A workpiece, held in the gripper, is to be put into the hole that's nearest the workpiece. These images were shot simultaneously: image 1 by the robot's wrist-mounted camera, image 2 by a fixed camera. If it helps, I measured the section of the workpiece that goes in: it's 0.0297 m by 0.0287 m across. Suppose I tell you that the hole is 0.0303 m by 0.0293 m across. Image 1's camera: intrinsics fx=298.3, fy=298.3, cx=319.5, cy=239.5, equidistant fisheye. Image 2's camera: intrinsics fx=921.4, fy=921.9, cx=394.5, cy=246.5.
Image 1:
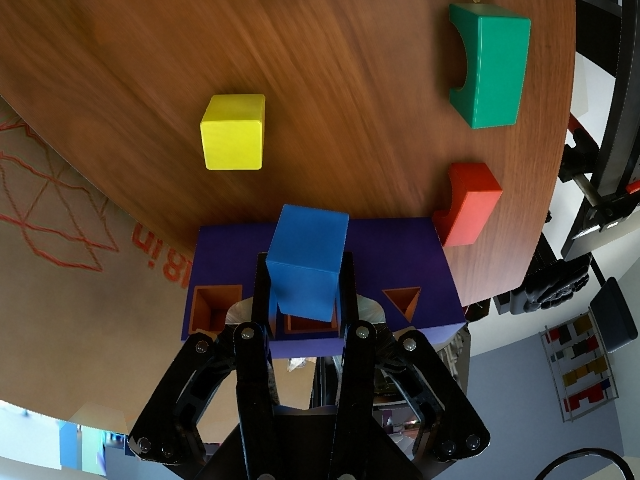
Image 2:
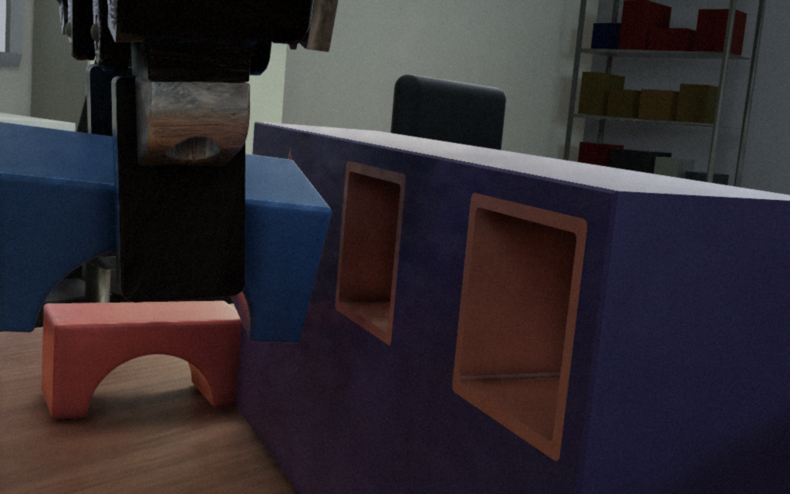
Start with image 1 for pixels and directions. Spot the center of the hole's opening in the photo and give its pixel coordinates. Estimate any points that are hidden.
(311, 306)
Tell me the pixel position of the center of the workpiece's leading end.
(310, 294)
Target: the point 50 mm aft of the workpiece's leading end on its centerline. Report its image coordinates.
(309, 249)
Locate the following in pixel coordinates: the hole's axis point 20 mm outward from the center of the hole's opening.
(310, 291)
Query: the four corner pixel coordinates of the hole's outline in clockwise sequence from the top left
(287, 286), (332, 284), (336, 327), (288, 330)
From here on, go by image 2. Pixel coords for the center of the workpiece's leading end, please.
(297, 248)
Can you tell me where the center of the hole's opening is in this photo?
(367, 247)
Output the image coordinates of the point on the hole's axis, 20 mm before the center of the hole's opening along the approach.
(276, 245)
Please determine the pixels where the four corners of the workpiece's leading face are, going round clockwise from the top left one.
(294, 158), (334, 209), (300, 346), (266, 281)
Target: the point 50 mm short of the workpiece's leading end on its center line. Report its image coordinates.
(39, 225)
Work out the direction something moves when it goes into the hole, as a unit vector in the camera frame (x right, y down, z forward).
[0.92, 0.02, 0.40]
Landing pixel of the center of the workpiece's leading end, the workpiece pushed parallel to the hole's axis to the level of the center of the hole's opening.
(367, 250)
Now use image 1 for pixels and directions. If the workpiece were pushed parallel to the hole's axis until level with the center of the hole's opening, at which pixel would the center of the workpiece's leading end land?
(310, 305)
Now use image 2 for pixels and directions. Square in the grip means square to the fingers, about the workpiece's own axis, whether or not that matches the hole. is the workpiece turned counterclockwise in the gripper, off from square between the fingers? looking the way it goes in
no
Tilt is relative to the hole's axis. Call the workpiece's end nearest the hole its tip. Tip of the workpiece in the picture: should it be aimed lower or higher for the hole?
higher
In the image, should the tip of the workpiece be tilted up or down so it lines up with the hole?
up
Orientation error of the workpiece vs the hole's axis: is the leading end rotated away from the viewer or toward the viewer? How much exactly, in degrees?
away, 2°
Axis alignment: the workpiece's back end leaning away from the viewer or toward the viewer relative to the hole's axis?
toward
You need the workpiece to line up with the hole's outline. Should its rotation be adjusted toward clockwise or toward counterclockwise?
It should be adjusted toward counterclockwise.
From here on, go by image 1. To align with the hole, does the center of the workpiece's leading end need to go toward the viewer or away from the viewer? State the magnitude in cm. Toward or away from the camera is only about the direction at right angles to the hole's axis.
toward, 0.06 cm
